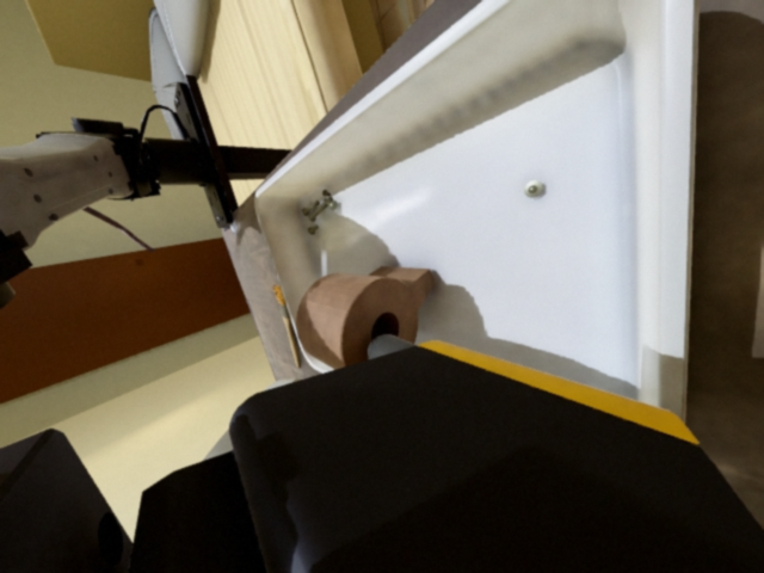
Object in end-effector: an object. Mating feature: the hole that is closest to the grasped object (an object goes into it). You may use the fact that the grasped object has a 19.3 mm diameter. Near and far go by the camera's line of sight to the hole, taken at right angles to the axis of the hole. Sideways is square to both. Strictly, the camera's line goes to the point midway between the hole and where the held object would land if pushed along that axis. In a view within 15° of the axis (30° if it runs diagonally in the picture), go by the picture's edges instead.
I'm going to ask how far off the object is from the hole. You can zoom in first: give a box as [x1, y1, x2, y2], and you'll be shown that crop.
[310, 280, 450, 420]
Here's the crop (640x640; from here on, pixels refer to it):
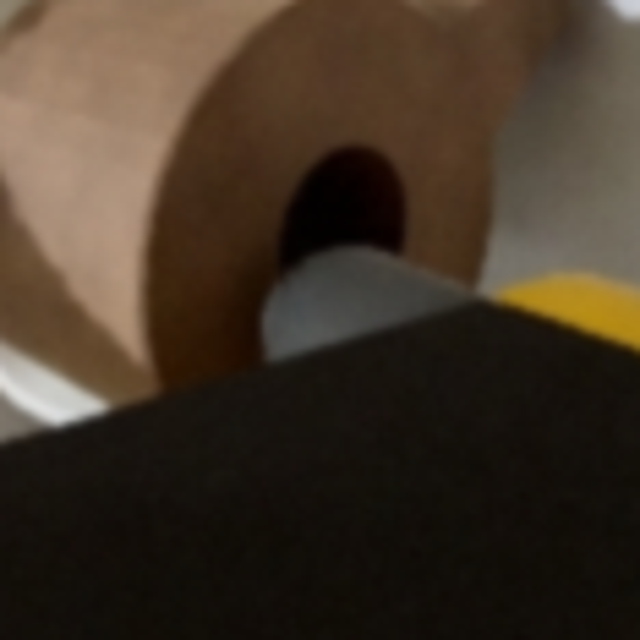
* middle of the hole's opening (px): (346, 235)
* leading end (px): (310, 308)
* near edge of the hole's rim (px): (285, 211)
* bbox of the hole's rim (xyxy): [279, 144, 406, 325]
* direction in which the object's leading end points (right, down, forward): [-0.52, -0.12, 0.84]
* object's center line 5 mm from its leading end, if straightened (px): (343, 322)
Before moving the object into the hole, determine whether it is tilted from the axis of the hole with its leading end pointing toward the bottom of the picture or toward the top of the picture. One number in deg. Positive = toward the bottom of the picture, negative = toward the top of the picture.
-6.6
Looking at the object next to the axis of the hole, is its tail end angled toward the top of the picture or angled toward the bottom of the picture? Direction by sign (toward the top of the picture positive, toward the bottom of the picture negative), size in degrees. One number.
-6.6
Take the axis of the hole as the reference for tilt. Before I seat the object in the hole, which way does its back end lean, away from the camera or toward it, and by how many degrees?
Toward the camera, by 11.8 degrees.
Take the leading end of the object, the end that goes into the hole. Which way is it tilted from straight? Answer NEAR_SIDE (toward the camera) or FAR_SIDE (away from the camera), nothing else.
FAR_SIDE
